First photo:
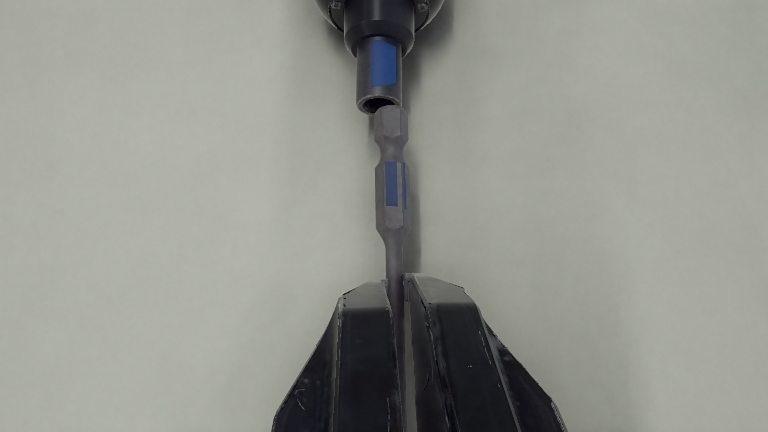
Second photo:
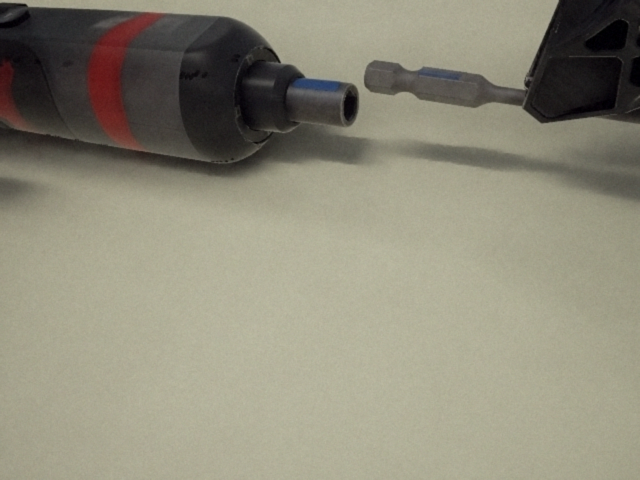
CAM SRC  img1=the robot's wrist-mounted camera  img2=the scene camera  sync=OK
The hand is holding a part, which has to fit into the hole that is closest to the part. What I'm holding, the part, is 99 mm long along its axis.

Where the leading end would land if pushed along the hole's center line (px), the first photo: (390, 90)
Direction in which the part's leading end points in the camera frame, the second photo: [-0.91, -0.22, 0.36]

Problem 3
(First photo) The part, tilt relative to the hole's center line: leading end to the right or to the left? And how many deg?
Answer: 1.1 deg left
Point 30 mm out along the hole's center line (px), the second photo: (476, 119)
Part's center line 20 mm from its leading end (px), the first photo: (392, 202)
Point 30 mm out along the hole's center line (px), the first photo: (378, 235)
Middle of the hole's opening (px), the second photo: (350, 105)
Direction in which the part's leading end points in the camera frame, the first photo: [-0.02, -0.98, 0.21]

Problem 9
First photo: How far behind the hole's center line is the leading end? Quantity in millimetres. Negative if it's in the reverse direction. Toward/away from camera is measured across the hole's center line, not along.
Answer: -7.1

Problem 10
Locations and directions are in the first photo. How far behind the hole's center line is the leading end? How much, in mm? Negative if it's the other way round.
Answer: -7.1
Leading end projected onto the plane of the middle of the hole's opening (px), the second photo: (349, 73)
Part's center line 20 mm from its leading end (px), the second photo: (454, 87)

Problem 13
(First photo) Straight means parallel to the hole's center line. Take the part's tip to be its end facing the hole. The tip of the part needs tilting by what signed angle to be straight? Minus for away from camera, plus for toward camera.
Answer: -4.4°

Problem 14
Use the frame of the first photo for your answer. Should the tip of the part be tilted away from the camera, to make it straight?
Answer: Yes
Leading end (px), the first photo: (390, 110)
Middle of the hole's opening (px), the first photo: (379, 106)
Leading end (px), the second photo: (368, 75)
